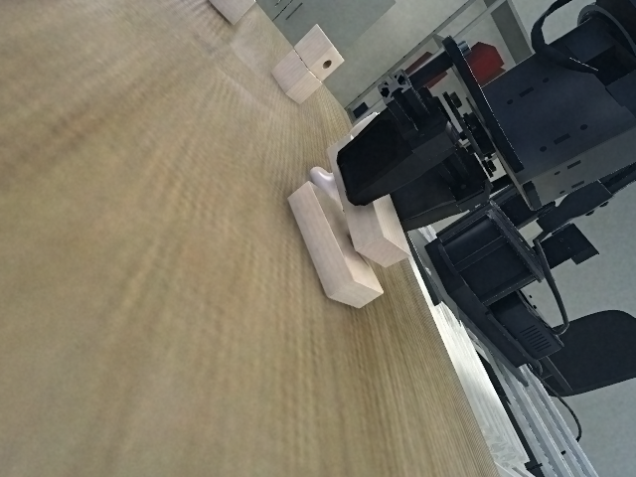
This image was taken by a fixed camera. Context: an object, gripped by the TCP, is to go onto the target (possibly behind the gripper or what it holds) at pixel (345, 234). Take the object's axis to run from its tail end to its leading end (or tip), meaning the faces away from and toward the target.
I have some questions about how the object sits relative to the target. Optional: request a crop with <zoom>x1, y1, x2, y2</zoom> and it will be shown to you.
<zoom>220, 120, 480, 380</zoom>
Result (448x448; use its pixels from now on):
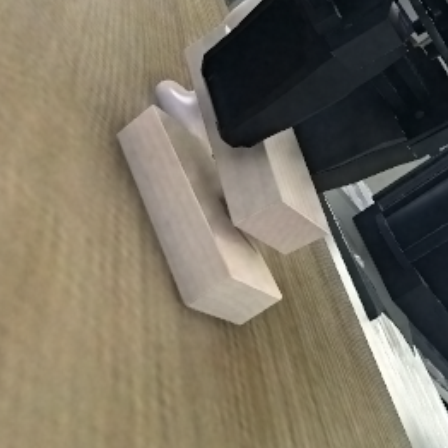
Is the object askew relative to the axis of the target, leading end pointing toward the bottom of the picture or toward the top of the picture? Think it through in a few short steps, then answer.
Leading end at (232, 150)
10 mm back along its center line: (262, 133)
If it were straight, that would be at (260, 129)
The difference has a component of 4.3 px toward the bottom of the picture
At about 3.58 px/mm, that's 4.3 / 3.58 = 1.2 mm
Its tail end leans asin(1.2 / 10) = 7° that way, so its leading end points toward the top of the picture
=> up
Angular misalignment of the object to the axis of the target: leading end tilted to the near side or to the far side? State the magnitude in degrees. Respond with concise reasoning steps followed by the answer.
If it were straight, the object would be seen about 78° from end-on
It's seen about 72° from end-on
Its tail end leans 78 - 72 = 6° to the near side, so its leading end points to the far side
=> far side, 6°
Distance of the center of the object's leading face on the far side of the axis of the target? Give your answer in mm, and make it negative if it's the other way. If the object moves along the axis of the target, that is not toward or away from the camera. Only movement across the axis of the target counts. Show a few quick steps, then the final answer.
Leading end at (232, 150), target at (216, 197)
Gap along the axis ≈ 10.5 mm
Pushed straight on, it lands at (204, 171)
Its miss has a component of 5.1 px to the far side
Scale that way ≈ 0.94 px/mm
Offset = 5.1 / 0.94 = 5.4 mm
=> 5.4
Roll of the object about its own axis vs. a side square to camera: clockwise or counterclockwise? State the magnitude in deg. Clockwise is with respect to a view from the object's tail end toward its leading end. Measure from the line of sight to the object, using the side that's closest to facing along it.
clockwise, 35°
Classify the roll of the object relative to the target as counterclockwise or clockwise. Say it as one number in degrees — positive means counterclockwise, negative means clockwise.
-1
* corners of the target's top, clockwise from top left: (152, 101), (205, 140), (285, 299), (232, 275)
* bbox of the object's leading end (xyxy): [182, 49, 285, 256]
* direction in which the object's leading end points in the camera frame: [-0.79, 0.44, 0.43]
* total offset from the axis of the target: 9.8 mm
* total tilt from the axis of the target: 9°
